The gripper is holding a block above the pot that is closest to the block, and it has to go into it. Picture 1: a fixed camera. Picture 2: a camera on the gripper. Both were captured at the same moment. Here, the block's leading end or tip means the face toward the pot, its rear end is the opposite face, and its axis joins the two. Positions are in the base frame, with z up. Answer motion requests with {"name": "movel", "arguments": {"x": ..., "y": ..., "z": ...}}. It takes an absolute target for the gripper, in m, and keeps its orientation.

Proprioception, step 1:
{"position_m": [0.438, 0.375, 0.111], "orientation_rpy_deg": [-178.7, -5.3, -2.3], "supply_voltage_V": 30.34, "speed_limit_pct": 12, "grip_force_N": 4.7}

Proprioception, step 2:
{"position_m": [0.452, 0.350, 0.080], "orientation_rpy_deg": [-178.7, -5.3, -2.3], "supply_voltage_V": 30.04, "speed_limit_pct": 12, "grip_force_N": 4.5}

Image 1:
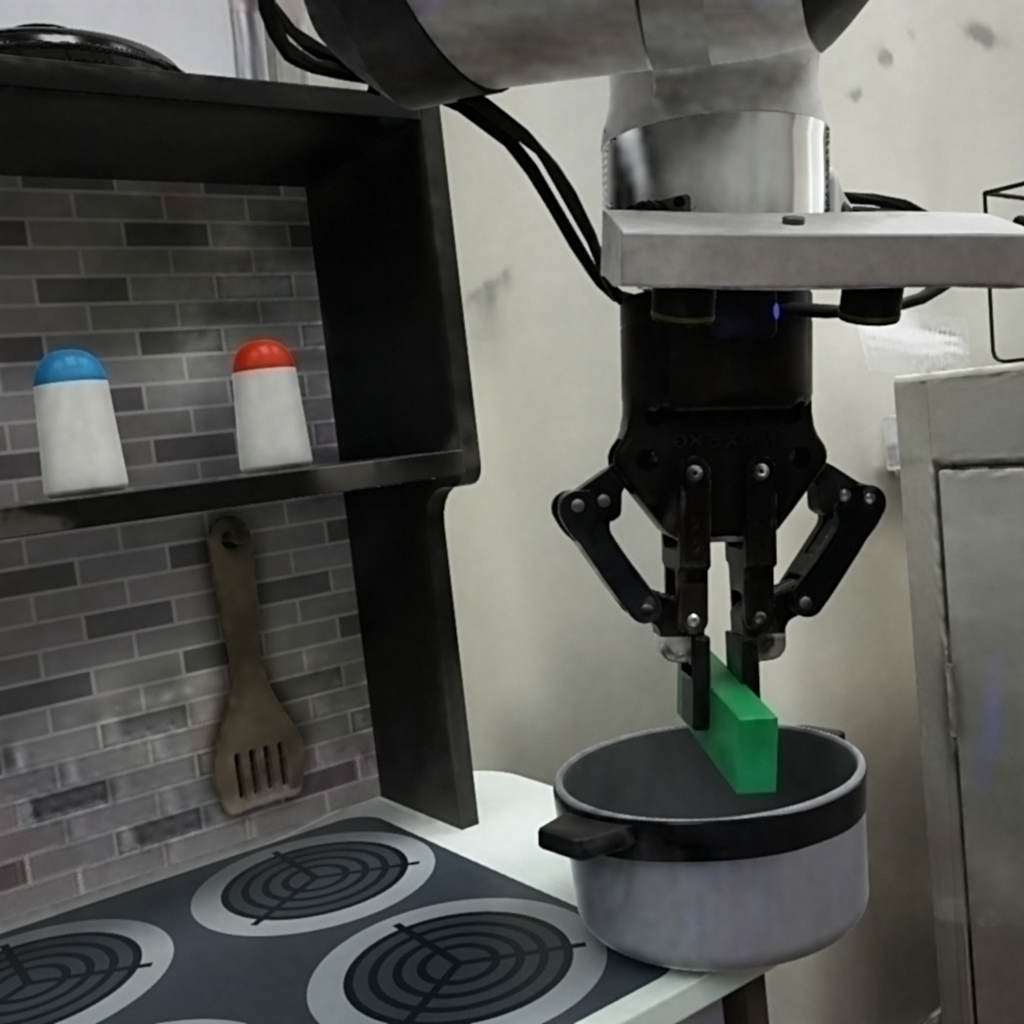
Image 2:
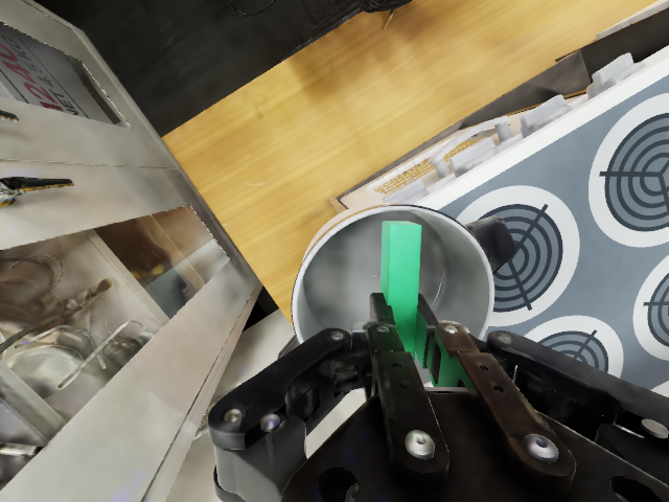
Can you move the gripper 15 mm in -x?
{"name": "movel", "arguments": {"x": 0.437, "y": 0.350, "z": 0.080}}
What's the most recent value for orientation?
[-178.7, -5.3, -2.3]
